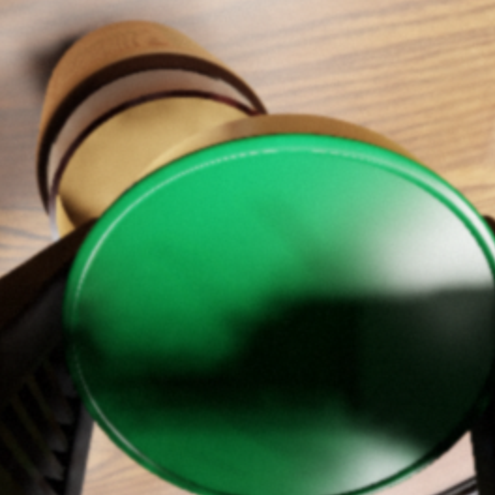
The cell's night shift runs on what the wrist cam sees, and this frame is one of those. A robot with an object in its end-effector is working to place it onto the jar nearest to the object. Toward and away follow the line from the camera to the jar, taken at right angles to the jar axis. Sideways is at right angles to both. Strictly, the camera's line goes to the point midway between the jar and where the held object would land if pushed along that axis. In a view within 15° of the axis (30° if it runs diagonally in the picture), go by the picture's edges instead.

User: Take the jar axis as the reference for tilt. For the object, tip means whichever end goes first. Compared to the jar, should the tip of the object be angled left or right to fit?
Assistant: Left.
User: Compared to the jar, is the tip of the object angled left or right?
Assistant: Right.
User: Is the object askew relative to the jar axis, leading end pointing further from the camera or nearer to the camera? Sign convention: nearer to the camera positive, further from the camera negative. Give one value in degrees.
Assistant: -20.7
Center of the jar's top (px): (178, 213)
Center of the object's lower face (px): (287, 301)
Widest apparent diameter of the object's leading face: 374 px
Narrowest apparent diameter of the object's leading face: 326 px
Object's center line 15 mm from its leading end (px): (289, 344)
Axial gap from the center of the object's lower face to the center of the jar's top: 38 mm
